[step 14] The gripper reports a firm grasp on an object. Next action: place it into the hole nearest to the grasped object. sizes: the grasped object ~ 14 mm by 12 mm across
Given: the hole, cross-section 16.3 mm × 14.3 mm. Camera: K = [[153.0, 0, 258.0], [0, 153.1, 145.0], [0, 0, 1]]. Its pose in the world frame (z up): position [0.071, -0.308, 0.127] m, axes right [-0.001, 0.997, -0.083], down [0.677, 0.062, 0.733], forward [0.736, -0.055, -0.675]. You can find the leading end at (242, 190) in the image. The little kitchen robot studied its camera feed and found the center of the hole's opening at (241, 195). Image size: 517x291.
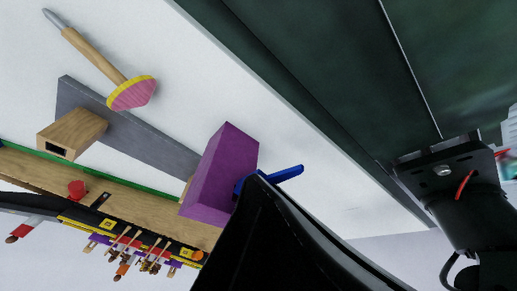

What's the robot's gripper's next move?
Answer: Turn the object 9.9° counterclockwise, as seen from its tail end. Shift the object 3.6 mm down in the image. Then slide it straight in.
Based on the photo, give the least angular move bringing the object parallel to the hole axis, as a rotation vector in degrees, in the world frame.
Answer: [-1, -1, 0]
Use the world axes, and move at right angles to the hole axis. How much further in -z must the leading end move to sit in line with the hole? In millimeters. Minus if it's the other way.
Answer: -2.6
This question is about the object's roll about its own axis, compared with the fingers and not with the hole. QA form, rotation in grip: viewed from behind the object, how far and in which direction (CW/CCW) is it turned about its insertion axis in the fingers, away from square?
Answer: 10.6° CW
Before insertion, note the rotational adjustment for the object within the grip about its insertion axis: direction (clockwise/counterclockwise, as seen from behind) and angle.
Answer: Counterclockwise, 10.6°
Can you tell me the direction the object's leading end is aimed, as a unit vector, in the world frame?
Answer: [0.75, -0.66, -0.02]
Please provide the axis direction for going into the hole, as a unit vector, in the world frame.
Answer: [0.76, -0.65, 0.00]
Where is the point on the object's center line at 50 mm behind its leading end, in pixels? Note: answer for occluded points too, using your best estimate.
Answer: (288, 168)
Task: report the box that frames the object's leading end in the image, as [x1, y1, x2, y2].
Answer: [233, 179, 250, 201]
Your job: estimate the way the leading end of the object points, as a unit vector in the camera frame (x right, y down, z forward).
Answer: [-0.65, 0.46, 0.61]
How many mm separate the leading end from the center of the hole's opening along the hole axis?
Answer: 3.9 mm
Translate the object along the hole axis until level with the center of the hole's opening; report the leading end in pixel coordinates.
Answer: (239, 191)
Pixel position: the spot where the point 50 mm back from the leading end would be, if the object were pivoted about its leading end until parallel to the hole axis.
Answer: (288, 166)
